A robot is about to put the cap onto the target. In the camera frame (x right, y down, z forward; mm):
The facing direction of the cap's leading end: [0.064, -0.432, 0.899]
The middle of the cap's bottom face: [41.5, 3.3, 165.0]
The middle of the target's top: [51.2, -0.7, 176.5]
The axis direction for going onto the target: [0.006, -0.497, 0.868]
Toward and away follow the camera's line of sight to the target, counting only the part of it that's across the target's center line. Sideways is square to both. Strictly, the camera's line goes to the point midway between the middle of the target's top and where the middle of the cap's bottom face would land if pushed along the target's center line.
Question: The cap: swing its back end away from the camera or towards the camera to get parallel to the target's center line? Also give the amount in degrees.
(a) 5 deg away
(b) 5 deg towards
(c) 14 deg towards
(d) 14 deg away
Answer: a

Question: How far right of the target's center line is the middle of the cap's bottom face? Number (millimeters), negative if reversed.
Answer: -7

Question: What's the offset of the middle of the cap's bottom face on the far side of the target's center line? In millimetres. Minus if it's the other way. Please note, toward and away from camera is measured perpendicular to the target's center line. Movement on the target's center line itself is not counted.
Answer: -7

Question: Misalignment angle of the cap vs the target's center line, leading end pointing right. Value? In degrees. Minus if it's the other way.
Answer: 1
